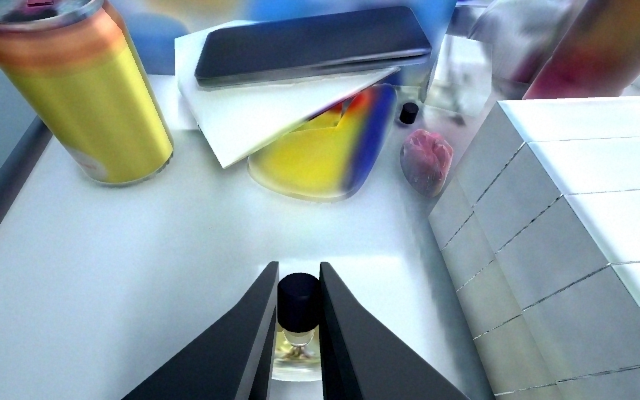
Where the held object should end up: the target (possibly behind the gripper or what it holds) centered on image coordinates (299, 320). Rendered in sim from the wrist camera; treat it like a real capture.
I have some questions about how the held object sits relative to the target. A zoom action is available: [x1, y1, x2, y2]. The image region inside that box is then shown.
[240, 270, 350, 380]
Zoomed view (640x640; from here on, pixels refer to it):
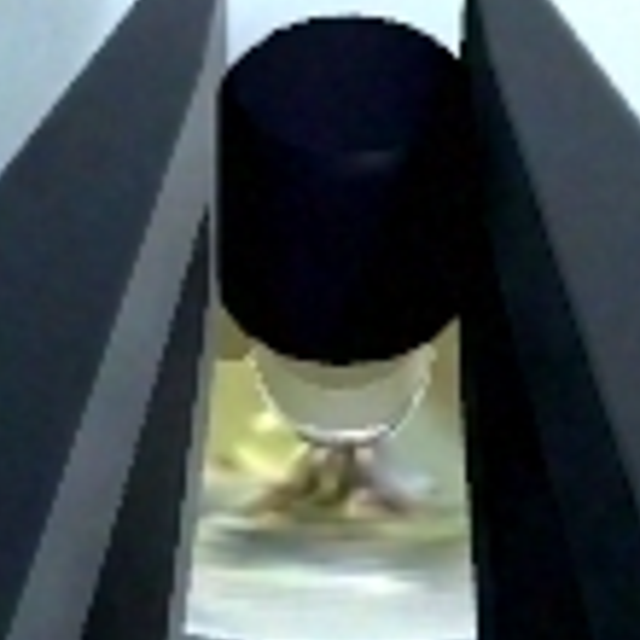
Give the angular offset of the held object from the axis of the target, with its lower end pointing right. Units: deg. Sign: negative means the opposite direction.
-1
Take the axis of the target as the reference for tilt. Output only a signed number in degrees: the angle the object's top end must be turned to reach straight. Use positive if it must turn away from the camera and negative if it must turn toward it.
-33
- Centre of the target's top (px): (343, 290)
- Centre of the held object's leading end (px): (344, 278)
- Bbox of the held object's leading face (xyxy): [216, 194, 472, 374]
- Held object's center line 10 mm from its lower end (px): (348, 138)
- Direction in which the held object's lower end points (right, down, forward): [-0.05, 0.93, 0.36]
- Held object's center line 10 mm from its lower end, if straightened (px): (344, 225)
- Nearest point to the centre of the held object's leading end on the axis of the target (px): (343, 266)
